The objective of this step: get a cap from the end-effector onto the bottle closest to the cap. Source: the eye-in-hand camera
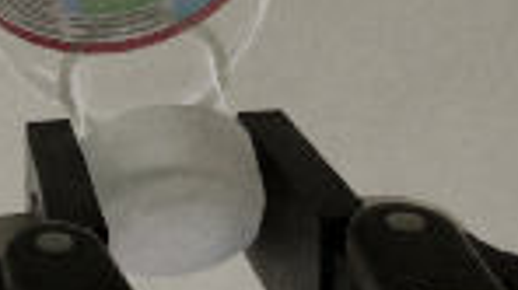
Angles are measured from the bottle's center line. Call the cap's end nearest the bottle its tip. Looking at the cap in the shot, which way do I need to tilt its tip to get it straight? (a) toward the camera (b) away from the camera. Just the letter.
b

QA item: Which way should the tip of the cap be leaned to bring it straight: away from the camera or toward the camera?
The tip should be leaned 7° away from the camera.

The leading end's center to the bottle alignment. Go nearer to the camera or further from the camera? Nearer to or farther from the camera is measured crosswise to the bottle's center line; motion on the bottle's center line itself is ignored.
Nearer

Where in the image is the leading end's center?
[157, 164]

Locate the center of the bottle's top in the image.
[153, 121]

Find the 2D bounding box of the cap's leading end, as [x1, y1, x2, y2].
[64, 101, 252, 221]

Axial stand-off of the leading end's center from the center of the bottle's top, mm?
7.1 mm

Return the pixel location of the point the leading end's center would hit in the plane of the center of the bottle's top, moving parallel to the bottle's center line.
[150, 132]
